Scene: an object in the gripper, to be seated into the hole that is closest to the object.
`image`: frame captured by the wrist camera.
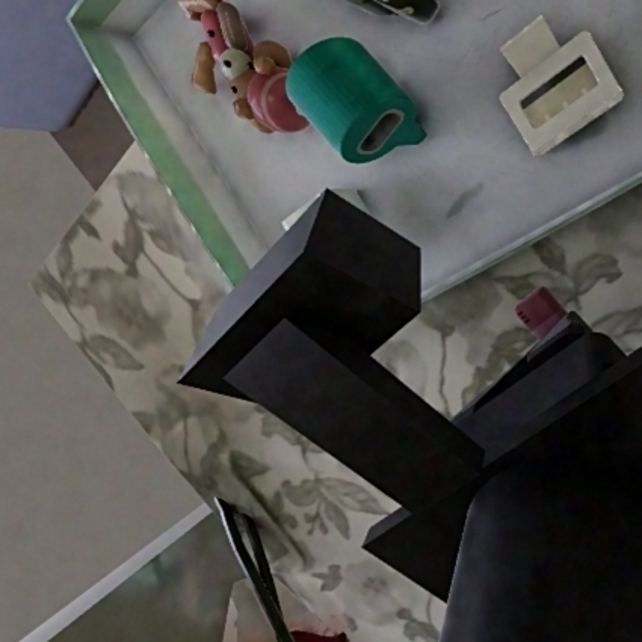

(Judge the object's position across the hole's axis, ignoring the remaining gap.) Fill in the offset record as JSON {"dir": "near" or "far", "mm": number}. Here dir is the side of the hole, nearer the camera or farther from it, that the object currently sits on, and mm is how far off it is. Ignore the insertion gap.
{"dir": "far", "mm": 11}

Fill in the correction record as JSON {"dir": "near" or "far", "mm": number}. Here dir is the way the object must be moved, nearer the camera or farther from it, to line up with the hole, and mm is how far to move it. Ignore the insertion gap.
{"dir": "near", "mm": 11}

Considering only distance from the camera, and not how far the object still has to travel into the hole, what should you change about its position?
Move it closer to the camera

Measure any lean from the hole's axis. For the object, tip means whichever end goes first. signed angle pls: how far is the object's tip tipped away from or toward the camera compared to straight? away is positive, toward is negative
-5.2°

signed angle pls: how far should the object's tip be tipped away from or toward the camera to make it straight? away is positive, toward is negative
+5.2°
